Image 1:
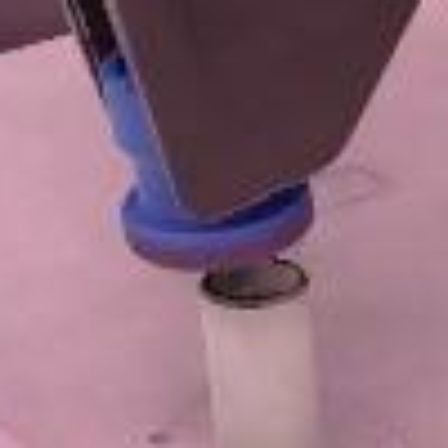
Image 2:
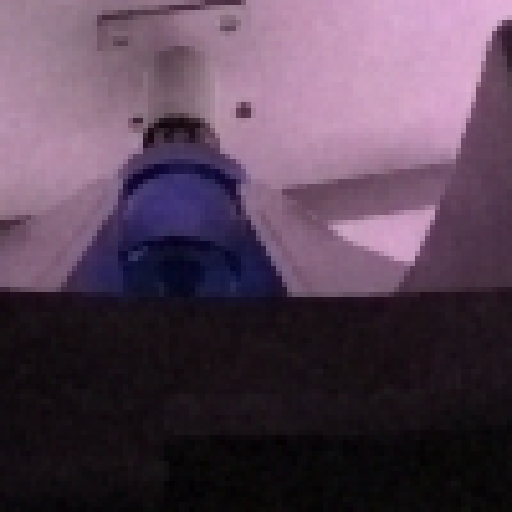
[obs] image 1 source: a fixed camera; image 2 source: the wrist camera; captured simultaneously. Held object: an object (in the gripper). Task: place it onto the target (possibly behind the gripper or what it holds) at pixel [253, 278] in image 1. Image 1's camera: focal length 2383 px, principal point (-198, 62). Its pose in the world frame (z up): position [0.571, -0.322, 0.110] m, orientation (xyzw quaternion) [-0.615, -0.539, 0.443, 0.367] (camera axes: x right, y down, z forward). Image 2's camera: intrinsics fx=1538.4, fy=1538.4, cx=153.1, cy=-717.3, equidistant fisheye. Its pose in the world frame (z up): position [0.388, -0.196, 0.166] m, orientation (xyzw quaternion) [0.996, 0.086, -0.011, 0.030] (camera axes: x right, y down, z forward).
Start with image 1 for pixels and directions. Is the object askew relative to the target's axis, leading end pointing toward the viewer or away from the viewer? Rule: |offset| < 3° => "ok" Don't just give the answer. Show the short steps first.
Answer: If it were straight, the object would be seen about 65° from end-on
It's seen about 64° from end-on
Its rear end leans 65 - 64 = 1° toward the viewer, so its leading end points away from the viewer
Final answer: ok
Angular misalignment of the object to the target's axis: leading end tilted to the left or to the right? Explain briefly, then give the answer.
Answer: Leading end at (220, 231)
10 mm back along its center line: (199, 113)
If it were straight, that would be at (208, 111)
The difference has a component of 9.7 px to the left
At about 13.44 px/mm, that's 9.7 / 13.44 = 0.7 mm
Its rear end leans asin(0.7 / 10) = 4° that way, so its leading end points to the right
Final answer: Right
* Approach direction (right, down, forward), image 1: [0.15, 0.93, 0.34]
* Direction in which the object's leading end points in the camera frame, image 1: [0.22, 0.91, 0.34]
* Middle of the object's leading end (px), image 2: (181, 189)
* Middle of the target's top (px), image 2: (180, 148)
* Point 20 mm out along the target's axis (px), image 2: (177, 263)
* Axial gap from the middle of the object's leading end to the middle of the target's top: 4.6 mm
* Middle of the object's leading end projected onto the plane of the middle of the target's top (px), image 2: (182, 165)
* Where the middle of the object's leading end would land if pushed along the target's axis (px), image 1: (226, 285)
